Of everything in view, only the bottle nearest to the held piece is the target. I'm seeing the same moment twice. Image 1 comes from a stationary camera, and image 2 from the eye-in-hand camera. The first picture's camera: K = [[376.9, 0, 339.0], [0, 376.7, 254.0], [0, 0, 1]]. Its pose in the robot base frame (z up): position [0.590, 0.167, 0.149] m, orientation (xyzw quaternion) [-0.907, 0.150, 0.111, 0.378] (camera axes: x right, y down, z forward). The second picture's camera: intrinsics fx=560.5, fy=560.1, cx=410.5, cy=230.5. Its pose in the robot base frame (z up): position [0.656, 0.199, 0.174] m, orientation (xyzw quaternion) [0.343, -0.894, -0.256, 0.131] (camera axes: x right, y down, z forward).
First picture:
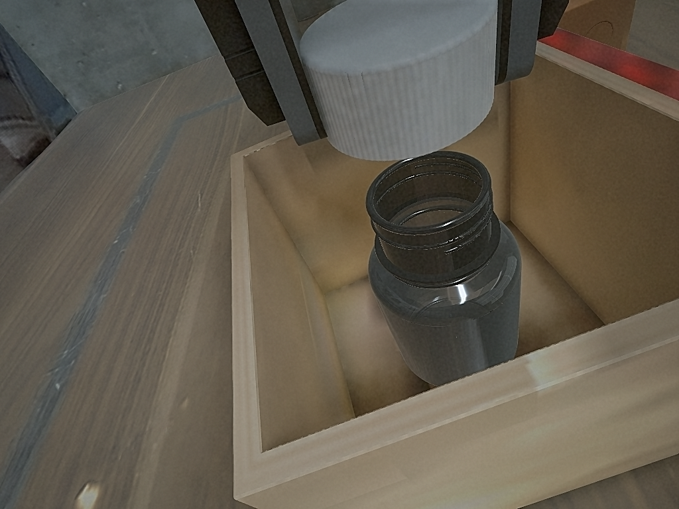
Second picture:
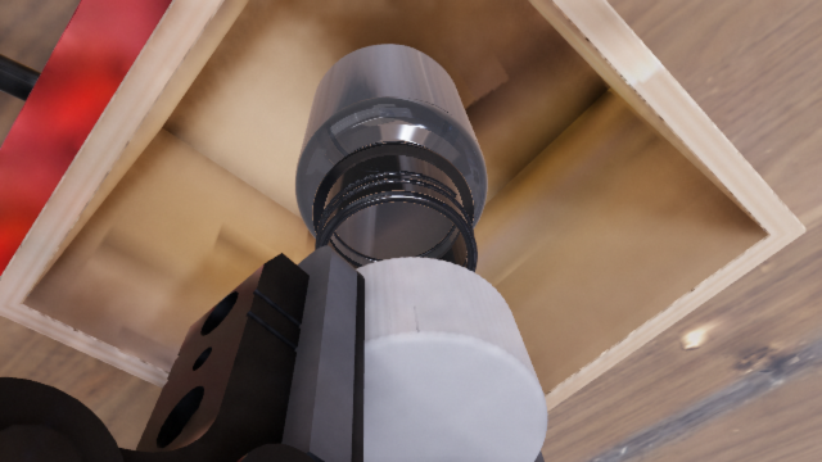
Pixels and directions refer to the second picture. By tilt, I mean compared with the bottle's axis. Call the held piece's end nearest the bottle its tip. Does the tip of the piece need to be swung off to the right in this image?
Yes.
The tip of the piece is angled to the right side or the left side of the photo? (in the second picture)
It is angled to the left side.
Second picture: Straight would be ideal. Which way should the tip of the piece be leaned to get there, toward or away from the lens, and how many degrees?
Toward the lens, 5°
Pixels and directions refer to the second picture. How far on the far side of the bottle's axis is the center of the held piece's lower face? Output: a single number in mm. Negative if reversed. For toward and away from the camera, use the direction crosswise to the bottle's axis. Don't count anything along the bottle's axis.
1
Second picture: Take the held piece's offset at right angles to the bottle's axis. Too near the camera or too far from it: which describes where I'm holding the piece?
Too far from it.
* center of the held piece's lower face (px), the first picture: (403, 107)
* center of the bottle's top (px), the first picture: (424, 186)
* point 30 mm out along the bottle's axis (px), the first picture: (401, 74)
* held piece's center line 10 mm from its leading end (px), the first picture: (397, 62)
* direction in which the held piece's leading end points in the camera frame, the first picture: [0.26, 0.61, 0.75]
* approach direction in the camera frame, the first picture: [0.31, 0.65, 0.69]
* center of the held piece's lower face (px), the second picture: (406, 351)
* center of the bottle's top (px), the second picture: (396, 265)
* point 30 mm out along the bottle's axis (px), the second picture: (404, 382)
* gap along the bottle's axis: 23 mm
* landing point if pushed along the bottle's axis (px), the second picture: (400, 267)
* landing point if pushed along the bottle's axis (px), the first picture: (421, 187)
